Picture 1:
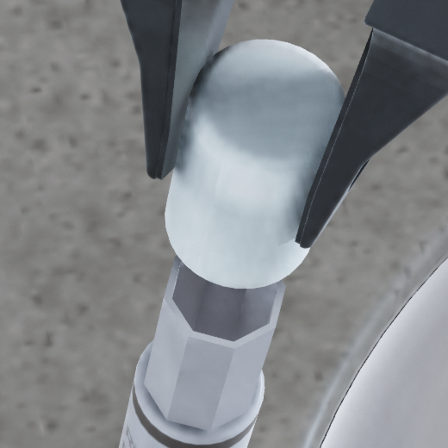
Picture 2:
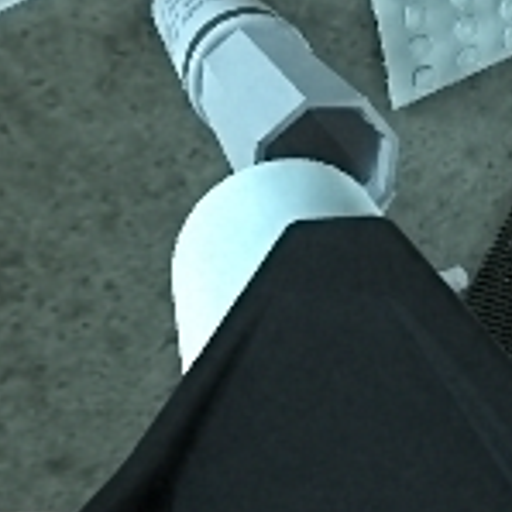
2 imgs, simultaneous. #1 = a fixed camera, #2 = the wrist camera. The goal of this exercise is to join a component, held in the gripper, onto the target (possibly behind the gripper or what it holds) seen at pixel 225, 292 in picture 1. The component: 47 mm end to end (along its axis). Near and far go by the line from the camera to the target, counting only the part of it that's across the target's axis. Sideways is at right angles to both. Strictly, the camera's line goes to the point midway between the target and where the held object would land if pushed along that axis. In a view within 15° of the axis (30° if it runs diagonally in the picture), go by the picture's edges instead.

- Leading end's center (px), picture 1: (238, 228)
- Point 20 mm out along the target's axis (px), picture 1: (237, 248)
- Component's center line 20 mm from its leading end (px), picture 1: (251, 175)
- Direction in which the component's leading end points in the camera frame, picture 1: [-0.18, 0.47, 0.86]
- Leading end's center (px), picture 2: (277, 247)
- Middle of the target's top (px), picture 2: (327, 170)
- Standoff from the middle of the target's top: 4.4 mm
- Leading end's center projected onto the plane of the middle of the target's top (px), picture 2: (269, 231)
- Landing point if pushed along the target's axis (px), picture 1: (235, 237)
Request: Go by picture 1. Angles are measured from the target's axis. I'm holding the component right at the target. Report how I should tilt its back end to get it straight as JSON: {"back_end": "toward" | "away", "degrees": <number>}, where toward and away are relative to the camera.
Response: {"back_end": "toward", "degrees": 4.0}
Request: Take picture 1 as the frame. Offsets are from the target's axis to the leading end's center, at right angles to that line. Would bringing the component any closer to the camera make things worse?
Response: No
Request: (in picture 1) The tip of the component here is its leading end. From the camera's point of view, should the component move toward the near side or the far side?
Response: Toward the near side.
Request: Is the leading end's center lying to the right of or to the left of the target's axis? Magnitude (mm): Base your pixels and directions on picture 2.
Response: 12.1 mm left
